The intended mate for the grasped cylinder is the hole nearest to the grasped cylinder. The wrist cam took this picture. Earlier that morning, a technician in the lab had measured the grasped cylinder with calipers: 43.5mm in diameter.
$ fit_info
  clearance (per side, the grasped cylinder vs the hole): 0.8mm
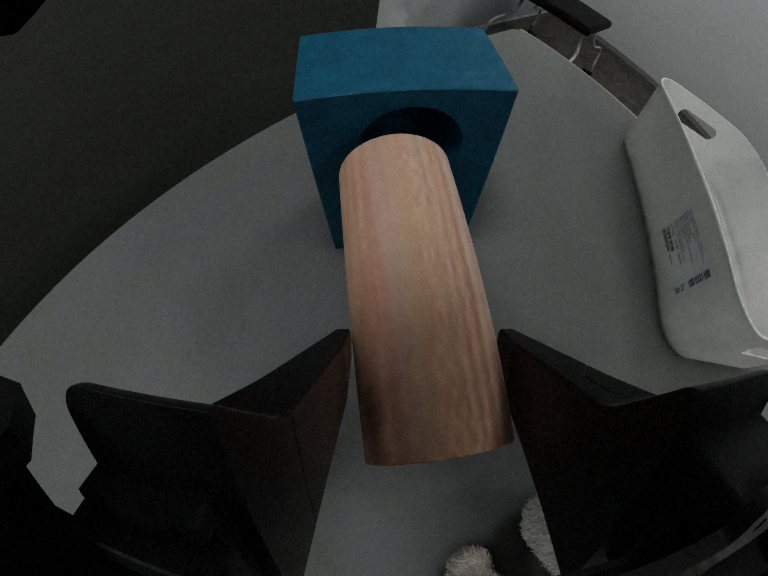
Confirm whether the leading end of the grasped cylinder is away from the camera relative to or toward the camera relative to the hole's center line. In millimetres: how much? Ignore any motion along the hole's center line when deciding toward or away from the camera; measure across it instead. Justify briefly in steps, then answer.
Leading end at (394, 173), hole at (410, 146)
Gap along the axis ≈ 15.7 mm
Pushed straight in, it lands at (389, 145)
Its miss has a component of 4.4 px toward the camera
Scale that way ≈ 1.57 px/mm
Offset = 4.4 / 1.57 = 2.8 mm
Answer: 2.8 mm toward
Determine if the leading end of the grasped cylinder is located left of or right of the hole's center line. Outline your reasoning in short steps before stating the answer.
Leading end at (394, 173), hole at (410, 146)
Gap along the axis ≈ 15.7 mm
Pushed straight in, it lands at (389, 145)
Its miss has a component of 20.4 px left
Scale that way ≈ 2.38 px/mm
Offset = 20.4 / 2.38 = 8.6 mm
Answer: left
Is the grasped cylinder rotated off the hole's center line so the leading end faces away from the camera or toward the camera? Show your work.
Leading end at (394, 173)
50 mm back along its center line: (415, 290)
If it were straight, that would be at (411, 293)
The difference has a component of 2.7 px toward the camera
At about 0.99 px/mm, that's 2.7 / 0.99 = 2.7 mm
Its rear end leans asin(2.7 / 50) = 3° that way, so its leading end points away from the camera
Answer: away
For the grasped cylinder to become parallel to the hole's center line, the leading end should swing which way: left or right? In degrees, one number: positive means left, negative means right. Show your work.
Leading end at (394, 173)
50 mm back along its center line: (415, 290)
If it were straight, that would be at (411, 293)
The difference has a component of 3.9 px right
At about 3.05 px/mm, that's 3.9 / 3.05 = 1.3 mm
Its rear end leans asin(1.3 / 50) = 1° that way, so its leading end points left
Answer: -1
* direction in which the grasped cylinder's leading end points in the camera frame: [-0.12, -0.91, 0.40]
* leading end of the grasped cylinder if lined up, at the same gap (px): (416, 174)
